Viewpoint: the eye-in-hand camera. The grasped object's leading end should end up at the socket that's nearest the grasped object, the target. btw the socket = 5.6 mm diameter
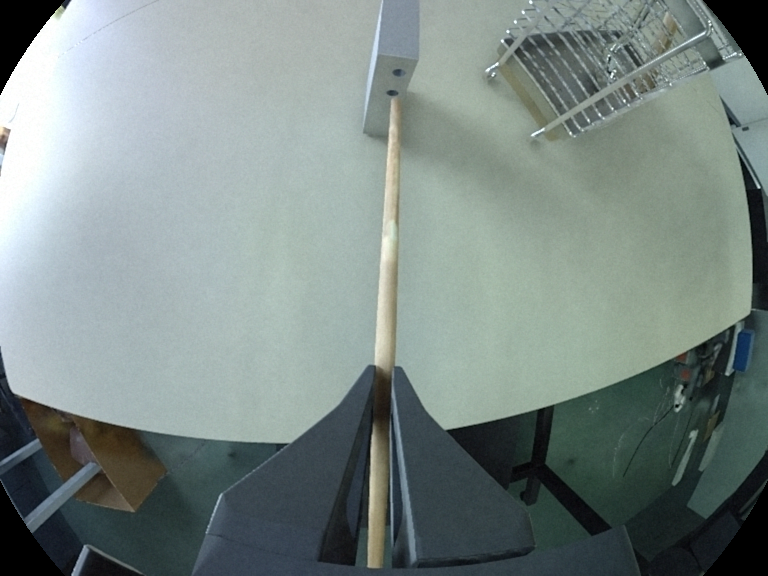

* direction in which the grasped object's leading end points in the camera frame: [0.04, -1.00, 0.05]
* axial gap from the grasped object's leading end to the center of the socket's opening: 0.5 cm
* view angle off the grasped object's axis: 51 degrees
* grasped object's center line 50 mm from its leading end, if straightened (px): (390, 203)
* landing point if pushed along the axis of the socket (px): (396, 90)
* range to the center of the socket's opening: 14.7 cm

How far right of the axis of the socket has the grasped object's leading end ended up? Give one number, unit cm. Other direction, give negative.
0.2

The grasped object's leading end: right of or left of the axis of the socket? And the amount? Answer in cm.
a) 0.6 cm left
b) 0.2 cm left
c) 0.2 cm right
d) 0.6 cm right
c

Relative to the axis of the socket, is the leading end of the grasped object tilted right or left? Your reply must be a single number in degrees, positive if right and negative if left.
-1
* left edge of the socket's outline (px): (386, 92)
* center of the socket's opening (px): (392, 93)

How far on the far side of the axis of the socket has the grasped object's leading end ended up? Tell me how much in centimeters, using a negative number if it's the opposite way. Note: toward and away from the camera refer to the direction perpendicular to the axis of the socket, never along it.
-0.2
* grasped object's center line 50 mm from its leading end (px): (392, 199)
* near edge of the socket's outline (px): (392, 89)
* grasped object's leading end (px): (396, 99)

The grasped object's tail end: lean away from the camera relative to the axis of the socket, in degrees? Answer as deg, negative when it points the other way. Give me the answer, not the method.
-6

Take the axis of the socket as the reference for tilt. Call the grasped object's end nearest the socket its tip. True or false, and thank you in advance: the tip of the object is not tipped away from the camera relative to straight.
False
